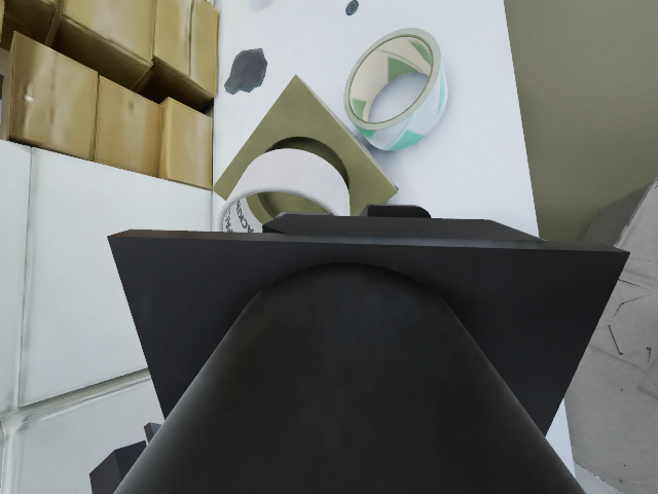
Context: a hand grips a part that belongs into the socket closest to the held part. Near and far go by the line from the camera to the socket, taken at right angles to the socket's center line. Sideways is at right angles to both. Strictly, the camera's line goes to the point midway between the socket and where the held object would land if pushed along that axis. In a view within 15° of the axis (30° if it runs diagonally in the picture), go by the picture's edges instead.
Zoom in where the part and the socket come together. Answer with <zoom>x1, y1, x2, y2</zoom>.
<zoom>190, 60, 410, 280</zoom>
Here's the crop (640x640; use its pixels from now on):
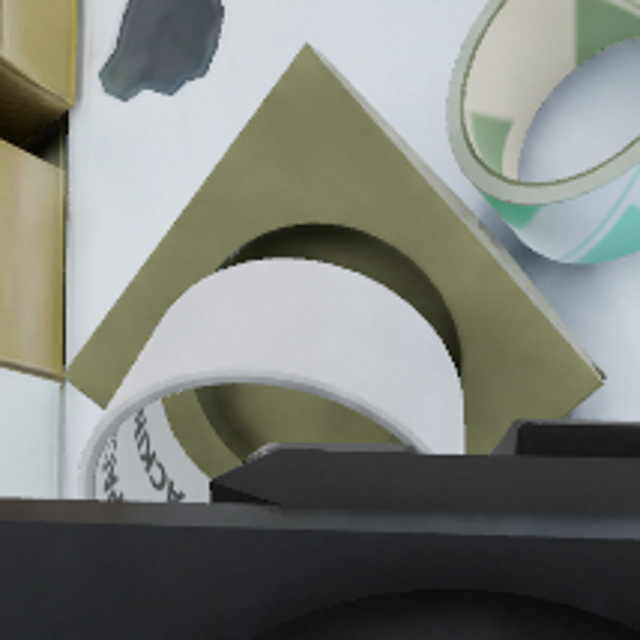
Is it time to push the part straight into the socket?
No. Tilt the part's back end 7° left and 12° to the near side, pivoting on its leading end. Move the part 0.7 mm to the near side. Then slide it straight in.
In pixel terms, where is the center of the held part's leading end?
[306, 414]
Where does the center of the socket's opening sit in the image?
[325, 373]
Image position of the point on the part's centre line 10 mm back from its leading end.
[300, 437]
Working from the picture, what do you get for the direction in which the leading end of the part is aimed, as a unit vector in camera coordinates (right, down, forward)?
[0.05, -0.71, 0.70]
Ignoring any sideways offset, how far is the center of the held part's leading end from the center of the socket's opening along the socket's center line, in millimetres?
Can't tell exactly at this size: roughly 16 to 39 mm. A closer look would help.
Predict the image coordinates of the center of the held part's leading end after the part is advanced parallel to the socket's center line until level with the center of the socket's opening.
[325, 376]
